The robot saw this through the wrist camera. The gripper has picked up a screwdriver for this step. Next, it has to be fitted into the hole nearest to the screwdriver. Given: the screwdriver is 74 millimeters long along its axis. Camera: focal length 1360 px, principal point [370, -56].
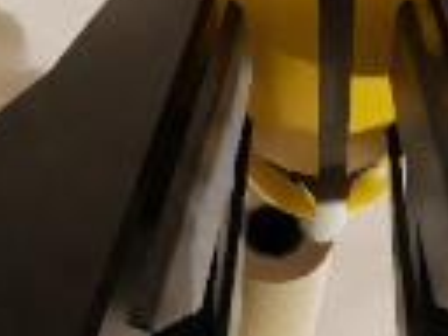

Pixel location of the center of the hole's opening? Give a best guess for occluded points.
[272, 230]
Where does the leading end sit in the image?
[322, 229]
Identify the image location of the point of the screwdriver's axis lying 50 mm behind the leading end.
[323, 34]
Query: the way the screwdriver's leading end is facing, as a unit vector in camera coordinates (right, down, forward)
[-0.03, 0.50, 0.87]
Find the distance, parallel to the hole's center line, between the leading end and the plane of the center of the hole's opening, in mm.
1.2 mm
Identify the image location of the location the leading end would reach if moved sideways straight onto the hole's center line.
[273, 224]
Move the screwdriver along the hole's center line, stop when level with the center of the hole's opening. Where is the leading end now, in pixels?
[320, 235]
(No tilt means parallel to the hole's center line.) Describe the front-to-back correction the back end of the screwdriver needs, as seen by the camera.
Leaning away from the camera
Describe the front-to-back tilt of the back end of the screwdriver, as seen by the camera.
Leaning toward the camera
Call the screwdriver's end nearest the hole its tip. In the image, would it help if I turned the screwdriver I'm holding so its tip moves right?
No
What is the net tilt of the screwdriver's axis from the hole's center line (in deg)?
18.5 degrees
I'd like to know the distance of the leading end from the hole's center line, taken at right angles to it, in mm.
5.5 mm
